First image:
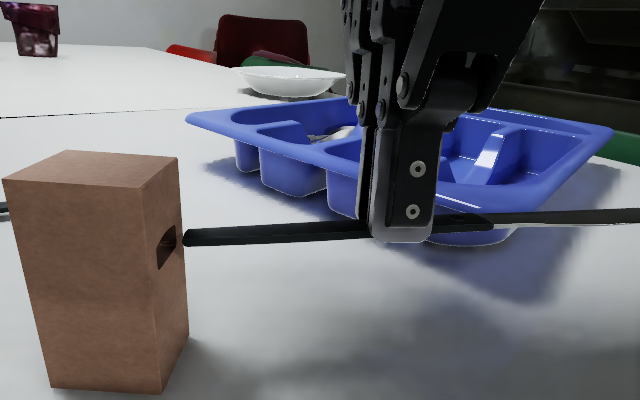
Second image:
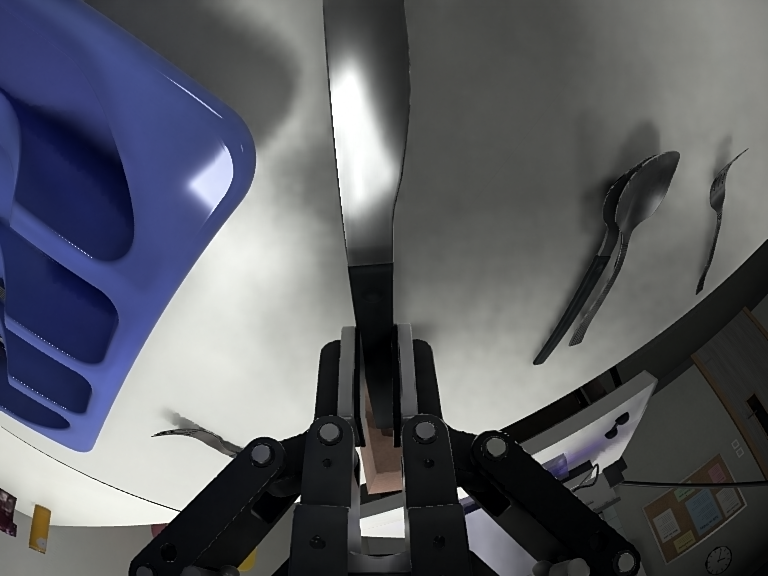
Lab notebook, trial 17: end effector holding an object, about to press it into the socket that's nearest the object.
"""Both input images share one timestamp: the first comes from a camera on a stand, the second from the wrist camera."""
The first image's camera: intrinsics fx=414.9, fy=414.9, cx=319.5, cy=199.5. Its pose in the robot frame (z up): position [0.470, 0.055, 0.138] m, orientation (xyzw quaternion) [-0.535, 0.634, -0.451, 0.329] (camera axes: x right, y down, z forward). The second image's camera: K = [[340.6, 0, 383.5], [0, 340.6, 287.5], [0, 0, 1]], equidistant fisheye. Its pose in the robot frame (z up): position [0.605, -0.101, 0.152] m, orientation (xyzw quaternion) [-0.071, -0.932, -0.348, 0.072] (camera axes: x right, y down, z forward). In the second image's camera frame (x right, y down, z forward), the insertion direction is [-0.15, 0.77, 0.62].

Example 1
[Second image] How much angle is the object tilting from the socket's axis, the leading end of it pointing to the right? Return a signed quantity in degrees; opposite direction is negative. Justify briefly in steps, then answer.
Leading end at (385, 426)
50 mm back along its center line: (381, 379)
If it were straight, that would be at (402, 373)
The difference has a component of 17.8 px to the left
At about 2.35 px/mm, that's 17.8 / 2.35 = 7.6 mm
Its back end leans asin(7.6 / 50) = 9° that way, so its leading end points to the right
So: 9

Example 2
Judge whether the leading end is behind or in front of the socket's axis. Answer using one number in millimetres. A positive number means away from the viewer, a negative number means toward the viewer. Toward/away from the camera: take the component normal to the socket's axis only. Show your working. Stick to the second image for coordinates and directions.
The second image: leading end at (385, 426), socket at (396, 428)
The first image: leading end at (183, 237), socket at (166, 245)
Let g be the gap along the axis, d the offset away from the second image's camera, and s the offset to the right in the second image
s ≈ -6.1 mm
In the second image it looks -1.1 mm out along the axis: 0.49 g + 0.87 d + 0.03 s = -1.1
In the first image it looks 4.9 mm out along the axis: 0.94 g + 0.01 d - 0.33 s = 4.9
Solving: g = 3.1 mm, d = -2.8 mm
So: -2.8

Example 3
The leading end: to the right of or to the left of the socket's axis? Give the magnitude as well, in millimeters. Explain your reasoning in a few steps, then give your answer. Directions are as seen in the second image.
Leading end at (385, 426), socket at (396, 428)
Gap along the axis ≈ 3.1 mm
Pushed straight in, it lands at (384, 429)
Its miss has a component of 11.0 px to the left
Scale that way ≈ 1.81 px/mm
Offset = 11.0 / 1.81 = 6.1 mm
So: 6.1 mm left

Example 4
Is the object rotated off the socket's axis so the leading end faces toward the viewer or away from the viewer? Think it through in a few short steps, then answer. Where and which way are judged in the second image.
Leading end at (385, 426)
50 mm back along its center line: (381, 379)
If it were straight, that would be at (402, 373)
The difference has a component of 11.8 px toward the viewer
At about 1.86 px/mm, that's 11.8 / 1.86 = 6.3 mm
Its back end leans asin(6.3 / 50) = 7° that way, so its leading end points away from the viewer
So: away
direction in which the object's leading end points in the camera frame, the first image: [-0.98, 0.04, -0.17]
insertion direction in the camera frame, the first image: [-1.00, -0.07, 0.00]
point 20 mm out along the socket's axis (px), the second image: (403, 411)
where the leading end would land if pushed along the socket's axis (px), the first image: (174, 236)

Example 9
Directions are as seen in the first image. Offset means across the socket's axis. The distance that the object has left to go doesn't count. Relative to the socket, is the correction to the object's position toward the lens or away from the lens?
Toward the lens

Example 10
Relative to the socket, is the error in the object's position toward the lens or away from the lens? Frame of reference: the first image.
Away from the lens
